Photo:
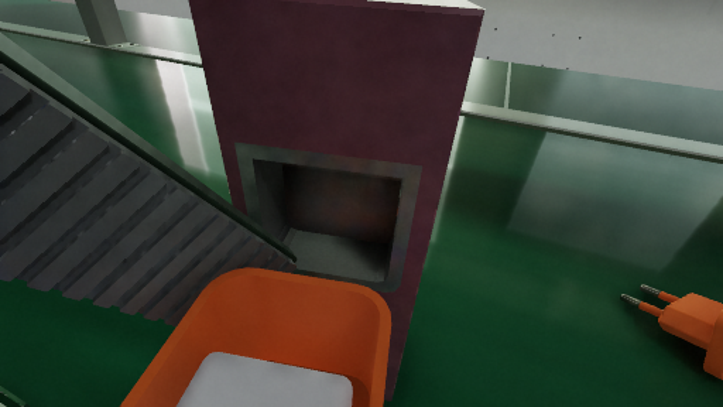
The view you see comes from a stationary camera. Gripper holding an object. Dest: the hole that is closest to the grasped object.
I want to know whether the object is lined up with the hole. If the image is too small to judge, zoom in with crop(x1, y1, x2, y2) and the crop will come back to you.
crop(150, 7, 550, 407)
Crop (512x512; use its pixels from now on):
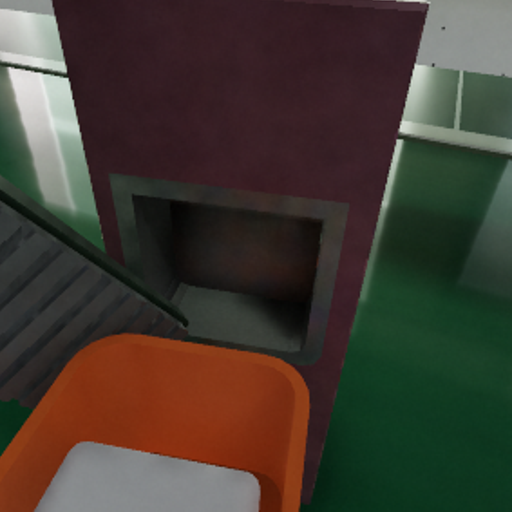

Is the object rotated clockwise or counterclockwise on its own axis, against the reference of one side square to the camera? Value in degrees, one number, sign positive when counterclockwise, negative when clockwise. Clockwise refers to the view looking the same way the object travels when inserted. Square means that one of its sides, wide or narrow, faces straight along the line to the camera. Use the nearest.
+13.4

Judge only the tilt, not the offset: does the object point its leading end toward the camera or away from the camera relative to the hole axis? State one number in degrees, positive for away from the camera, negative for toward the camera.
-0.4

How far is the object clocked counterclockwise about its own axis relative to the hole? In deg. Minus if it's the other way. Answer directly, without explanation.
+0.6

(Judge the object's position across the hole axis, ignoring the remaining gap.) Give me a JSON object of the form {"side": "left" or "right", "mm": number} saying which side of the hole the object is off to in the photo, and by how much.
{"side": "right", "mm": 4.4}

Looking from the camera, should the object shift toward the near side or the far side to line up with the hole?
Near side

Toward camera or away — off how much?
10.0 mm away from the camera.

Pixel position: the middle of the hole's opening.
(226, 282)

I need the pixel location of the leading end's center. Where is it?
(205, 409)

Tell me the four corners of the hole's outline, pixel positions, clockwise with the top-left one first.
(131, 194), (324, 219), (304, 354), (152, 329)

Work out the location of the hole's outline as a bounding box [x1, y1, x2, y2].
[131, 194, 324, 354]

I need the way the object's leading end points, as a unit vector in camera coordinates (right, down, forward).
[0.16, -0.57, 0.81]

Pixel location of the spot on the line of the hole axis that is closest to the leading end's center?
(192, 365)

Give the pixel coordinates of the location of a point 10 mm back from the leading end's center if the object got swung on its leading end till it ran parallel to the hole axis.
(186, 468)

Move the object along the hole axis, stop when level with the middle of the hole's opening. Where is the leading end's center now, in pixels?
(234, 323)

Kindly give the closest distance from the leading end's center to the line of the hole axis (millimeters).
11.0
